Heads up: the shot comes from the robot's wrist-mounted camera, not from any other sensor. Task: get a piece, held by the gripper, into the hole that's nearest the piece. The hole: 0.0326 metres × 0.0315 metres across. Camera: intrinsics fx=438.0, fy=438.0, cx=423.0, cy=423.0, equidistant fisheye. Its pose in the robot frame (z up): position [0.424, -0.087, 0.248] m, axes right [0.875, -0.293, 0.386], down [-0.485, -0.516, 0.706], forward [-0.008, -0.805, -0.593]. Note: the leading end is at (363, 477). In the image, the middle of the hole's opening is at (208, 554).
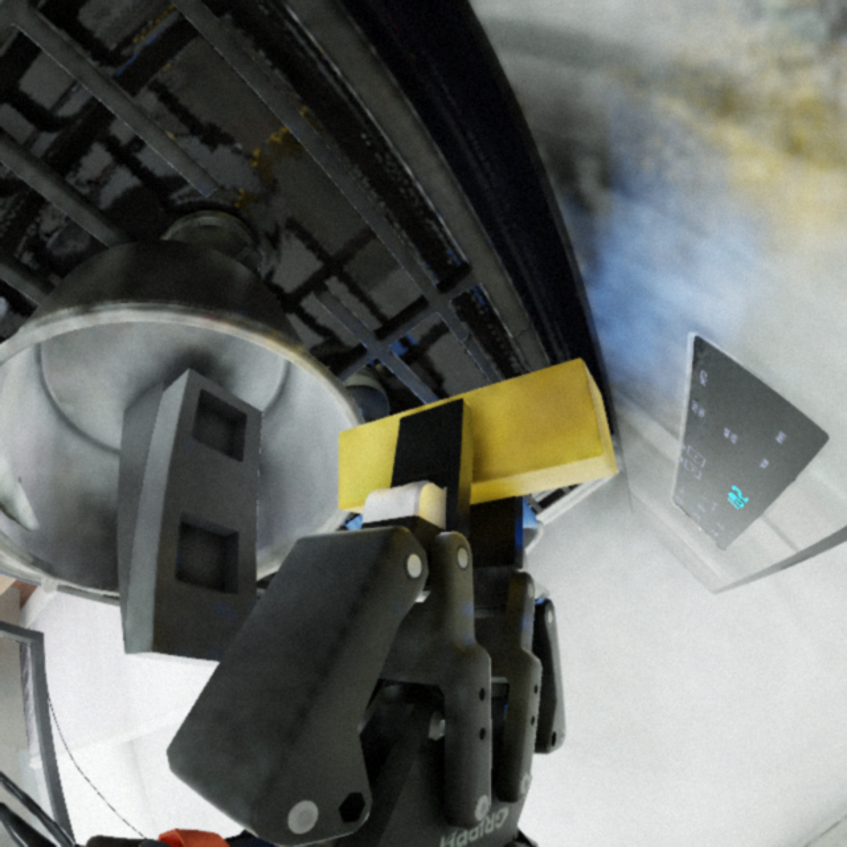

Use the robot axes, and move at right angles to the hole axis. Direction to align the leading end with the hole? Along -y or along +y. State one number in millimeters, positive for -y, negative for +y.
-9.4
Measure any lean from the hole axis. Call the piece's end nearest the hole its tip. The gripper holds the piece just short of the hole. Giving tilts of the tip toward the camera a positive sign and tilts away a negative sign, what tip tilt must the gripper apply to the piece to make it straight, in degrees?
+7°
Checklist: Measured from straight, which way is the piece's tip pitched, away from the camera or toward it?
The tip is pitched 7° away from the camera.
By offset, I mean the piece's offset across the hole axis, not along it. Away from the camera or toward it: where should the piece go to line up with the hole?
Toward it
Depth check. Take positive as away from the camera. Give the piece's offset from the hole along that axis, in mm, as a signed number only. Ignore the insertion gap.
+13.5
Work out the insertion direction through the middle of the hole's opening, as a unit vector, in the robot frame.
[-0.93, -0.26, -0.24]
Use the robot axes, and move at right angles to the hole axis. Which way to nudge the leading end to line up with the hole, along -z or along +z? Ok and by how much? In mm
8.8 mm +z
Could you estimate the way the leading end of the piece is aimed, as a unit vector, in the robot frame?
[-0.86, -0.26, -0.44]
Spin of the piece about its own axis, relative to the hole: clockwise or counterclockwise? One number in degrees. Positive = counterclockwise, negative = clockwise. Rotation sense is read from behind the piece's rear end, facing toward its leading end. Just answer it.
8
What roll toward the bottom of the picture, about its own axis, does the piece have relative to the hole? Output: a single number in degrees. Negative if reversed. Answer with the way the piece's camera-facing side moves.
8
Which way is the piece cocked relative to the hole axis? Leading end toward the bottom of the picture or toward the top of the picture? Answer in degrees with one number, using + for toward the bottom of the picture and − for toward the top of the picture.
-10
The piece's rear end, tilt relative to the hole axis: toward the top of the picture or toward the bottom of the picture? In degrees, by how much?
10° down
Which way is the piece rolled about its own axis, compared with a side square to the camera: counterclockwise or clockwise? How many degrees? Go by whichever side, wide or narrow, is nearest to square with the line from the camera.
19° clockwise
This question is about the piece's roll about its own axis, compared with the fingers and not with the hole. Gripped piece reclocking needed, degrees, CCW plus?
-13°
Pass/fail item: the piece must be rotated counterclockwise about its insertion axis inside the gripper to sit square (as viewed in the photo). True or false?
False
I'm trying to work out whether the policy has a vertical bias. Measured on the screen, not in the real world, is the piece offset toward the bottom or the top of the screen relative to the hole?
Top
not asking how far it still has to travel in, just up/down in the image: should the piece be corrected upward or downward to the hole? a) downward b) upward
a
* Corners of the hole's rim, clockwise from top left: (180, 510), (239, 531), (237, 595), (174, 580)
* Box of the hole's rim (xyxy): [174, 510, 239, 595]
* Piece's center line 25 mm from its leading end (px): (424, 463)
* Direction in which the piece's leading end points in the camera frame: [-0.85, 0.24, 0.48]
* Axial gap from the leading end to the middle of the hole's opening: 82.3 mm
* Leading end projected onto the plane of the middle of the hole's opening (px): (227, 539)
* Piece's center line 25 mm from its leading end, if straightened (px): (423, 450)
